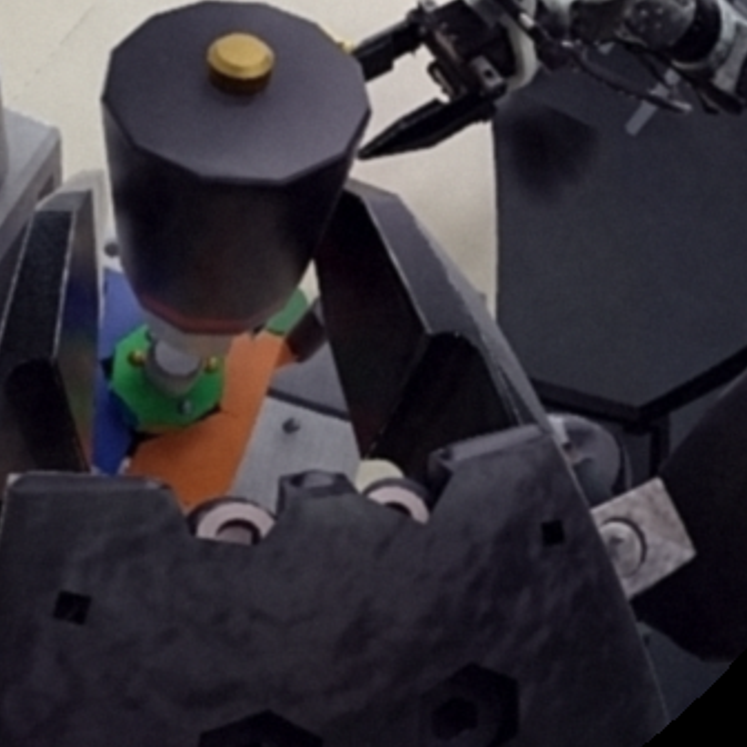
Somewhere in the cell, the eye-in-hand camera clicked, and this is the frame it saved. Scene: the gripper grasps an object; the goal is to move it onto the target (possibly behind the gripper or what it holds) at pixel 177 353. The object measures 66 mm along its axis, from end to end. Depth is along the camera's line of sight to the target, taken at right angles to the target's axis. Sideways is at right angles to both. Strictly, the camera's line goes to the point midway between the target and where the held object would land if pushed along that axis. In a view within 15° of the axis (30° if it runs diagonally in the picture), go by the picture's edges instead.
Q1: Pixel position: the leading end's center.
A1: (207, 291)
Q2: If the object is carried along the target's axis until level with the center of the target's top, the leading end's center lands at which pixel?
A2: (189, 329)
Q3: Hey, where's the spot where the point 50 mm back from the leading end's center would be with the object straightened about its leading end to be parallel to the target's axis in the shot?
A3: (272, 143)
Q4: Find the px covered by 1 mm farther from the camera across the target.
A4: 3.8
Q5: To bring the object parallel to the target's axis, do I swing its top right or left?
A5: right
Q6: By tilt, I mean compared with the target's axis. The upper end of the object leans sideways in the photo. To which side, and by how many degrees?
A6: Left, 7°
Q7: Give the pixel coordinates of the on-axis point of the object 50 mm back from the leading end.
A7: (230, 137)
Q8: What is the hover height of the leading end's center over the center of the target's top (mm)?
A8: 23 mm
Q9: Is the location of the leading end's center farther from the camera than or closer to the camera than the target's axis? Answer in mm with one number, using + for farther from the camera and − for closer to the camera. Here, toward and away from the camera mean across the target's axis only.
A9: 7
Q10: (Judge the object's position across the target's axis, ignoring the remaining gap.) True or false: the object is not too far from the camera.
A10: False
